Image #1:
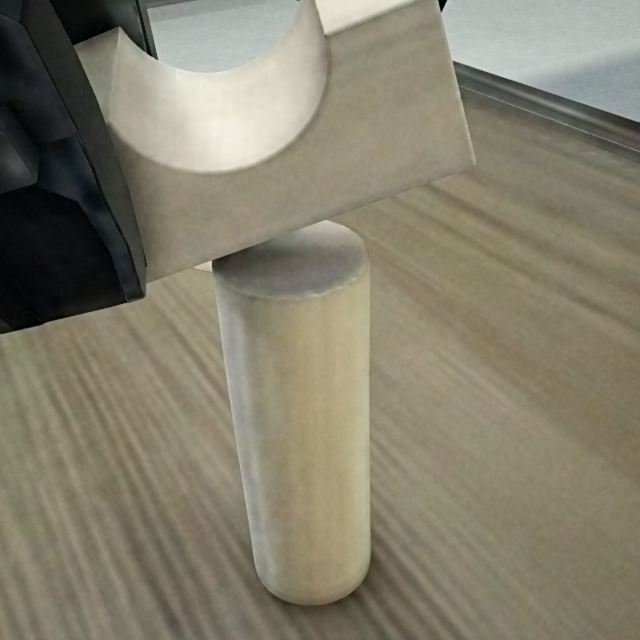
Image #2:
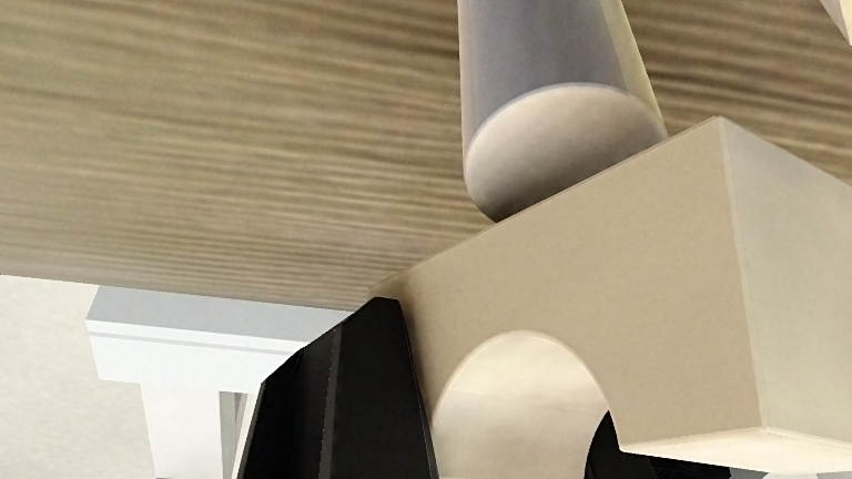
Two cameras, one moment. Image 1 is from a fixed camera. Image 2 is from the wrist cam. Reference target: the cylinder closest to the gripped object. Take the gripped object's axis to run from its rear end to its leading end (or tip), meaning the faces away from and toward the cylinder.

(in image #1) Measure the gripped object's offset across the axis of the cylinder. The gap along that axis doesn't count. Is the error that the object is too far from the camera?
No
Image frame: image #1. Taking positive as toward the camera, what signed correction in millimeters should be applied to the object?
-0.6 mm
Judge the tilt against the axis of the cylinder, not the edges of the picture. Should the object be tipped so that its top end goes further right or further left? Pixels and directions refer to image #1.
right
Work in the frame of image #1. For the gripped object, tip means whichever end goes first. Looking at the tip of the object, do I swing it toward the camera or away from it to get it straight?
Toward
